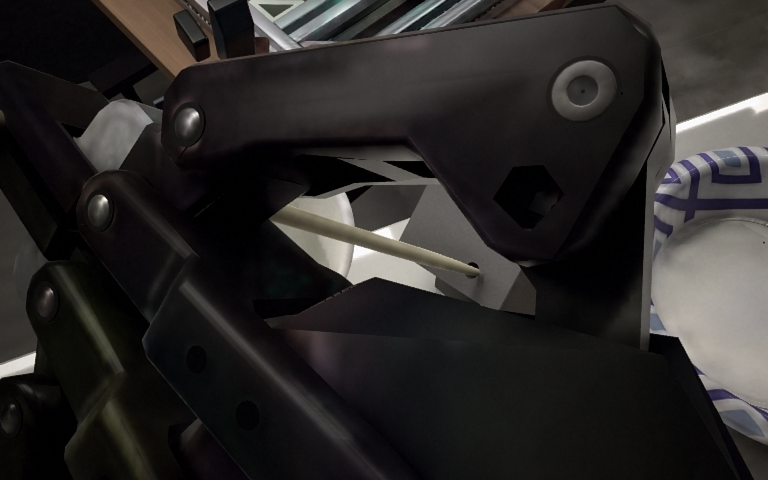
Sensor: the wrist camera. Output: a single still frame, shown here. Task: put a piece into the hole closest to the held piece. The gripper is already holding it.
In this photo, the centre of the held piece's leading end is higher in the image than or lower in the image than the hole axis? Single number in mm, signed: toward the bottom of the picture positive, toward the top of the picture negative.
0.2

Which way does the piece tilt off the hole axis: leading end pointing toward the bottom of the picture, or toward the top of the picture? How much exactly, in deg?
0 deg

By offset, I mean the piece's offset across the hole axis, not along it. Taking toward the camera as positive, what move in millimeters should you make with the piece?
-4.0 mm

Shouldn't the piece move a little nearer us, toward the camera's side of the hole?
No

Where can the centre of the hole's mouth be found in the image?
(471, 270)

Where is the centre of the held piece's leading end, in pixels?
(477, 272)

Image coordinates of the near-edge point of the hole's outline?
(478, 272)

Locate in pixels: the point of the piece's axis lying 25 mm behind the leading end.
(443, 262)

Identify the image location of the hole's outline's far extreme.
(464, 268)

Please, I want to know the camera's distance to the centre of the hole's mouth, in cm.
23.7 cm

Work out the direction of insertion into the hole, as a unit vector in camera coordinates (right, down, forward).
[0.60, 0.18, 0.78]

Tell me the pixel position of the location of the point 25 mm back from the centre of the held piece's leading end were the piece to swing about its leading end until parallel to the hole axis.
(443, 262)

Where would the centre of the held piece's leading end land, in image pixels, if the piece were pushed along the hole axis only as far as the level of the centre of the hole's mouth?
(480, 273)
